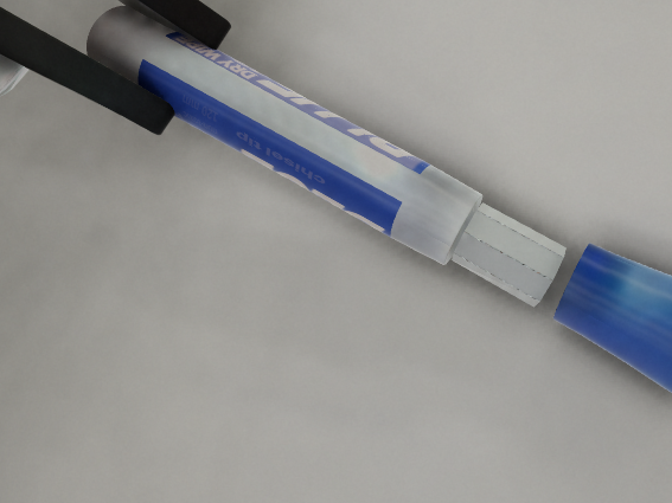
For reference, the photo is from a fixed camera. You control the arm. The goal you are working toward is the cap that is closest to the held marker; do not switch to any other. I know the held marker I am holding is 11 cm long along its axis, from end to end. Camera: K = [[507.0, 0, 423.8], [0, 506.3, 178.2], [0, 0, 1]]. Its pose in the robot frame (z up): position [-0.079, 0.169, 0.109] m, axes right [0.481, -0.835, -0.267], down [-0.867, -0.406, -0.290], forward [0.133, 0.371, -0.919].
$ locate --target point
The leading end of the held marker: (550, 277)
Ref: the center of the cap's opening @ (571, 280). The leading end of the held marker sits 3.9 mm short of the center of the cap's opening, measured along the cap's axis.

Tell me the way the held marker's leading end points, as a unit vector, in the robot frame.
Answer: [-0.01, -0.98, -0.18]

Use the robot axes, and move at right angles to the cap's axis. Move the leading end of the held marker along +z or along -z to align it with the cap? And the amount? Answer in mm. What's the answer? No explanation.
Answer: +z, 1.9 mm

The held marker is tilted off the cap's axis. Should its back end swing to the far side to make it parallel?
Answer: yes

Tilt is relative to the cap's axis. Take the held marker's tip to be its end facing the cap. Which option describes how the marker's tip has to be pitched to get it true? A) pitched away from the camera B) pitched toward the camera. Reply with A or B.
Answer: B

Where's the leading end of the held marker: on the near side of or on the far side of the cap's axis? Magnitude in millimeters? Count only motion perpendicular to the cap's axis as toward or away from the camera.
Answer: Can't tell exactly from this view: somewhere between 9.0 mm to the near side and 9.0 mm to the far side. I'd look again from closer, or from another side.

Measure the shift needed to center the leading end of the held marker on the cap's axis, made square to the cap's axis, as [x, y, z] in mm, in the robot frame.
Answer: [1.1, 0.0, 1.9]

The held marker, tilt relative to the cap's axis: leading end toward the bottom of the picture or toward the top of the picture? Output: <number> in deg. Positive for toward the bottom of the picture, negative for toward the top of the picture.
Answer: 2

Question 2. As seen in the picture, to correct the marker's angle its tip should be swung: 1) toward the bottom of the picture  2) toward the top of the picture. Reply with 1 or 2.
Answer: 2

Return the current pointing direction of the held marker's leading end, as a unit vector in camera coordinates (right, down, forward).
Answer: [0.86, 0.47, -0.20]

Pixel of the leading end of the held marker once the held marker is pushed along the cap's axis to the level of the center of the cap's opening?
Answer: (569, 287)
